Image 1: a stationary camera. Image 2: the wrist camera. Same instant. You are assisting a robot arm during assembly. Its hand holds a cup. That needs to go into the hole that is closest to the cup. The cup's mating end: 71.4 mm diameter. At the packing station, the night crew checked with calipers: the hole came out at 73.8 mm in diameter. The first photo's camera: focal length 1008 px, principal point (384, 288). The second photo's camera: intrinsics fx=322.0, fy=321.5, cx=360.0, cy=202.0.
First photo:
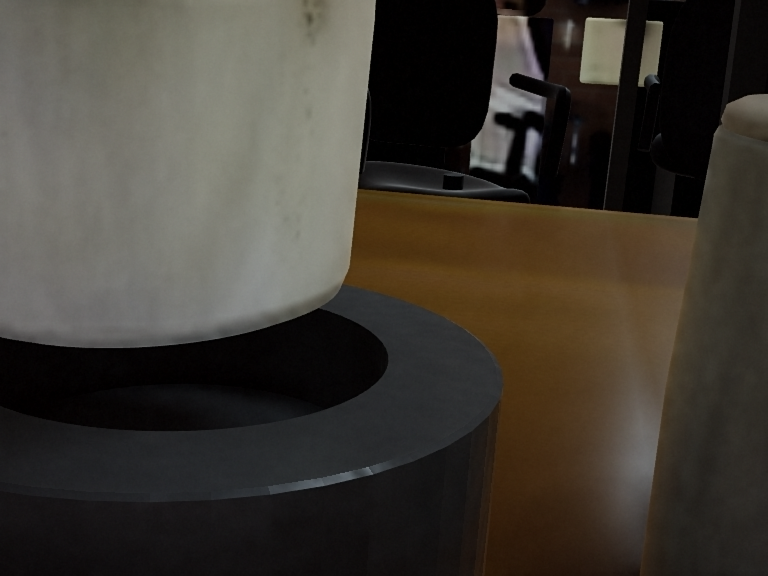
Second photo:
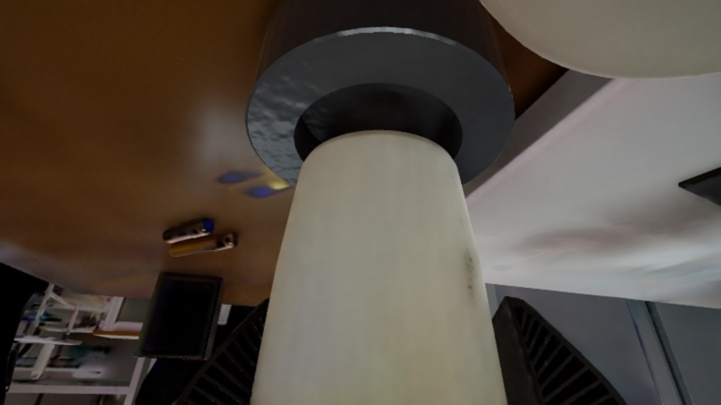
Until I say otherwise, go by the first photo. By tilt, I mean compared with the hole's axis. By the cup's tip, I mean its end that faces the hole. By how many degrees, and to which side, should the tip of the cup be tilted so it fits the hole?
4° to the left

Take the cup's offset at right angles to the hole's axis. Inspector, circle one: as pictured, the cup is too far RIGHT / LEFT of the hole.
Left

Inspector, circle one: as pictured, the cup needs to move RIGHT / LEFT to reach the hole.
Right

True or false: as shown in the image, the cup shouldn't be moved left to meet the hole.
True
